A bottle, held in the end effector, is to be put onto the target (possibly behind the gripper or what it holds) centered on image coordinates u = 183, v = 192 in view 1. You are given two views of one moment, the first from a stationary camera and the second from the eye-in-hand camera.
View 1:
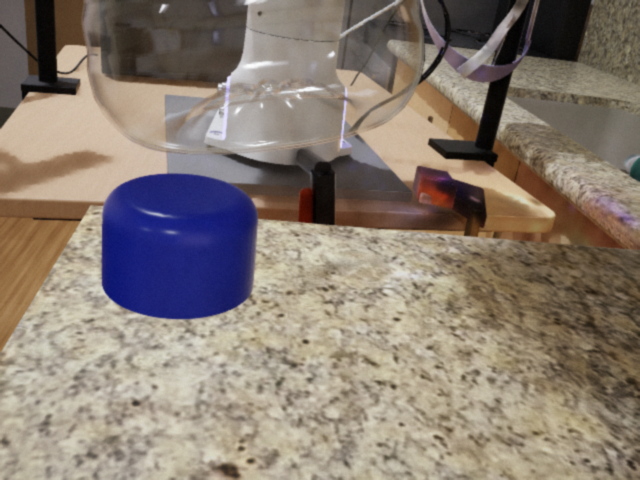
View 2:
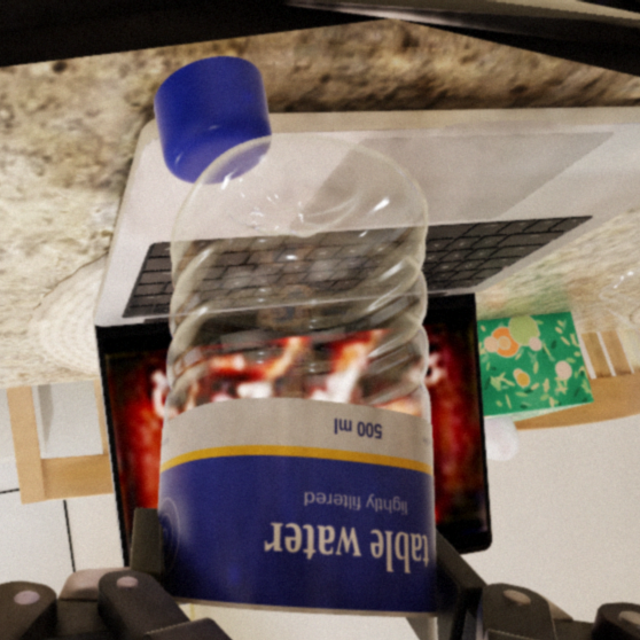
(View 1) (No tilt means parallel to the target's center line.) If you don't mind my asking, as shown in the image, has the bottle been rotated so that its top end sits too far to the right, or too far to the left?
Its top end sits 12° too far to the left.
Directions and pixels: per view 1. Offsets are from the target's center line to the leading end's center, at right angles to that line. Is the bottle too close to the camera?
No.
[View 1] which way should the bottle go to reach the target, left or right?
left
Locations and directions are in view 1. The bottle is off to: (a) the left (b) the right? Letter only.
b
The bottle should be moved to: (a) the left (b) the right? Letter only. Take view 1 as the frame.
a
